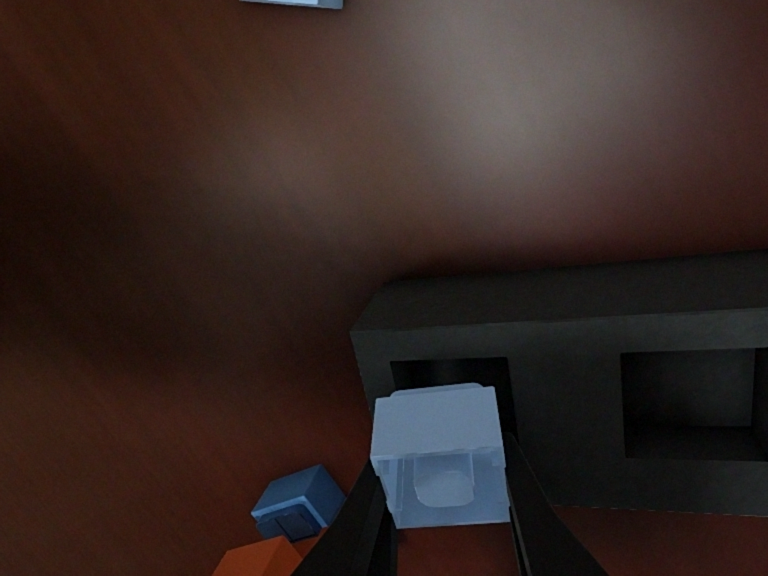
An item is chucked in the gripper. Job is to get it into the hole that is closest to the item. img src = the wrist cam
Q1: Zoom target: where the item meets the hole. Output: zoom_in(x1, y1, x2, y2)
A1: zoom_in(330, 330, 560, 560)
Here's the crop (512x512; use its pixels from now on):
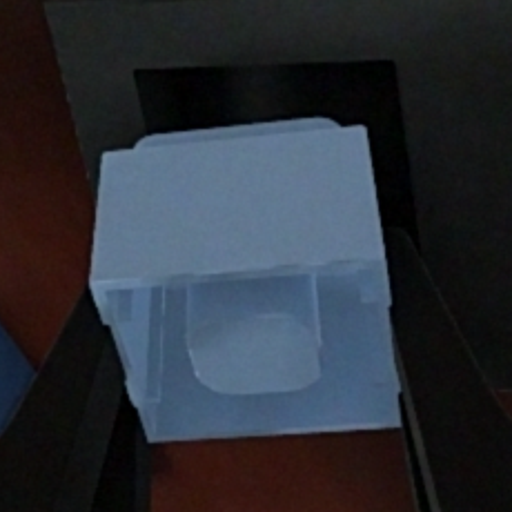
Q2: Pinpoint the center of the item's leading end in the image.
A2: [249, 194]
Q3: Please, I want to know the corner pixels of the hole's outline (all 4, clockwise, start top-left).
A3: [132, 69], [394, 59], [424, 279], [179, 274]
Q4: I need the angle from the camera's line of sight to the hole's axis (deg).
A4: 38
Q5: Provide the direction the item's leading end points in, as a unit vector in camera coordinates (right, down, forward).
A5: [0.06, -0.58, 0.81]
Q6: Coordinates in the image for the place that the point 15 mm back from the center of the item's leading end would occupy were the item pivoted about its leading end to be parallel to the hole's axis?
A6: [227, 272]
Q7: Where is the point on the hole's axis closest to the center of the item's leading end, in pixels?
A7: [273, 196]
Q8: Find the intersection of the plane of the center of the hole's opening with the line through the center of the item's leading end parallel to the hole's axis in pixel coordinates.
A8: [255, 173]
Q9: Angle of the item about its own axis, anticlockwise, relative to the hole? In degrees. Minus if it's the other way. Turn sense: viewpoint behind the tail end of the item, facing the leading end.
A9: -2
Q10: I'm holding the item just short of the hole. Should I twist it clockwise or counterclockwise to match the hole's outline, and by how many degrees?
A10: Counterclockwise, 2 degrees.
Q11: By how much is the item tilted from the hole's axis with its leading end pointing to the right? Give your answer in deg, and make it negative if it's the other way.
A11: -13
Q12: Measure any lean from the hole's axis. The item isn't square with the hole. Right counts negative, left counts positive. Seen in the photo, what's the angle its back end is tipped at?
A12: -13°
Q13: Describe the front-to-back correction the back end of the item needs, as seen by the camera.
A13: Leaning toward the camera
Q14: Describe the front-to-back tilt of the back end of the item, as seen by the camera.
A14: Leaning away from the camera
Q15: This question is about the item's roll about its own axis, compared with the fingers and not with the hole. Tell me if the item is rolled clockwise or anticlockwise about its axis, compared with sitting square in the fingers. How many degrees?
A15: 1 deg anticlockwise
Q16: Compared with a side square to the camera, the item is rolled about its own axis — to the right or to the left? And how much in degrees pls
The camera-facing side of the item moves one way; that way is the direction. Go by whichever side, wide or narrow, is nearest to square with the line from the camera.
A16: 7 deg left
